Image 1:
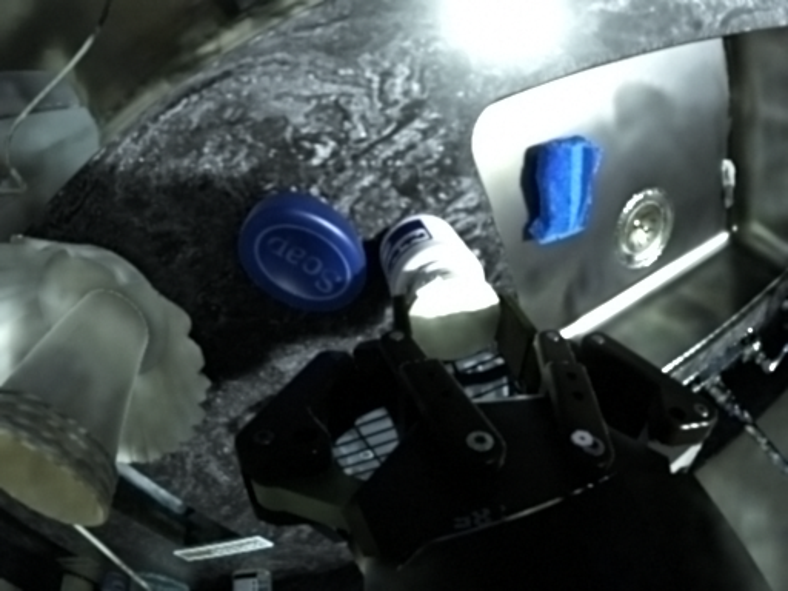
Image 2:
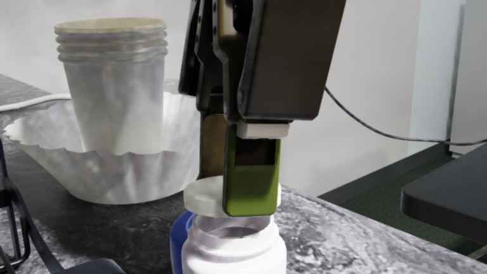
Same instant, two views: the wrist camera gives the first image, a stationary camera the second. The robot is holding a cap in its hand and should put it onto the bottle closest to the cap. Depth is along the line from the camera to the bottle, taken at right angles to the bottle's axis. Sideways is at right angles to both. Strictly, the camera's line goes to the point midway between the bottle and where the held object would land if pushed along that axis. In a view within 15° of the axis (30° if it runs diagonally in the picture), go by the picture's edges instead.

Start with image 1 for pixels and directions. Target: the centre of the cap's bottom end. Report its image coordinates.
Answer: (452, 314)
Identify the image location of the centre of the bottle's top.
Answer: (448, 305)
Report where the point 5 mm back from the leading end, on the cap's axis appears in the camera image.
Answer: (453, 320)
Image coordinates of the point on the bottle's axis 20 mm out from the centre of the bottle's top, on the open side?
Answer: (461, 330)
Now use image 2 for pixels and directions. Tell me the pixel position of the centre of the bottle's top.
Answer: (233, 218)
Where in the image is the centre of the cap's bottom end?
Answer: (232, 202)
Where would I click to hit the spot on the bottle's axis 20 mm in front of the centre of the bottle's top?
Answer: (232, 177)
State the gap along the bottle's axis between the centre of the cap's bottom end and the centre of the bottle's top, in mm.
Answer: 7.9
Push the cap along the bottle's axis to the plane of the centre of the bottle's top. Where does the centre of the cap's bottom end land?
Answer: (233, 218)
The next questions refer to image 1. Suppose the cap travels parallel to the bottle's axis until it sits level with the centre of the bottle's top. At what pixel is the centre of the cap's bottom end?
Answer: (447, 305)
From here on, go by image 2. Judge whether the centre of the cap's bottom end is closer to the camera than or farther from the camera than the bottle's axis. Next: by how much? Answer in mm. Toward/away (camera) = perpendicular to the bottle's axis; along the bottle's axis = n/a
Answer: 0.6 mm farther
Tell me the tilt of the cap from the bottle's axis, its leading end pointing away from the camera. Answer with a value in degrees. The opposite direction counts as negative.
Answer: -8
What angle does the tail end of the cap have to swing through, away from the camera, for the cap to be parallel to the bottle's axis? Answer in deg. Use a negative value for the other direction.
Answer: -8
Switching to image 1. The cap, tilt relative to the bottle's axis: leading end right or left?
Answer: Right
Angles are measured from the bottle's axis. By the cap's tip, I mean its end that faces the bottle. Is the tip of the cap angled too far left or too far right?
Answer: Too far right
